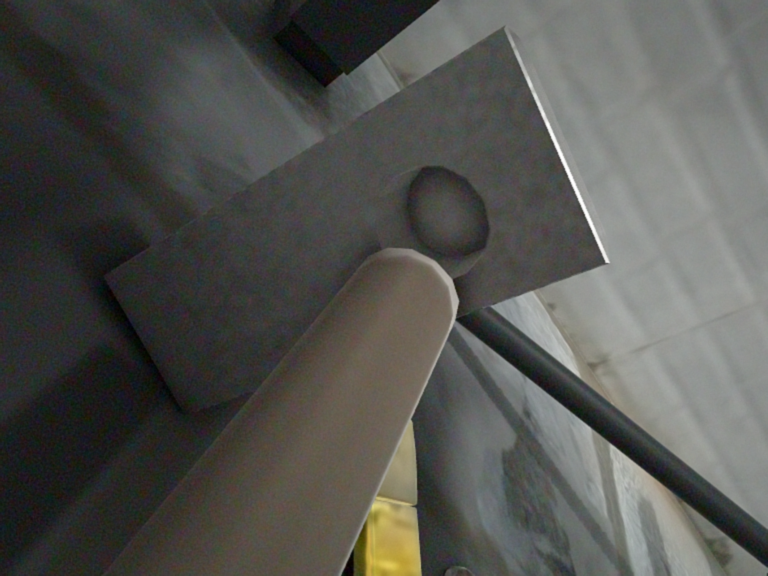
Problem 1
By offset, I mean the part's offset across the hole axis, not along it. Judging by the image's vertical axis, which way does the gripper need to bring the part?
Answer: Up

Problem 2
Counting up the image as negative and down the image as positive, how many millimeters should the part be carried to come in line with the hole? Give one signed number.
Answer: -16 mm

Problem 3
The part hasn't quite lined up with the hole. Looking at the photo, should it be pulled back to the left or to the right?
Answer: It should be pulled back to the right.

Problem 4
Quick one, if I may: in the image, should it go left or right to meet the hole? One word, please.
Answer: right

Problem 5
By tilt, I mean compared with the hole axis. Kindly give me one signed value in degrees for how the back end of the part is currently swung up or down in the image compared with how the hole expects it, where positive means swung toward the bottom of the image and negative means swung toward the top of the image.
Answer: +14°

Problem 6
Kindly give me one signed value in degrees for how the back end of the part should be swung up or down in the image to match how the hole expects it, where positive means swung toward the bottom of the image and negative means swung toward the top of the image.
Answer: -14°

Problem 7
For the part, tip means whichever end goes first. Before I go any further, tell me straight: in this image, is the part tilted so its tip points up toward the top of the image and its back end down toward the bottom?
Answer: Yes
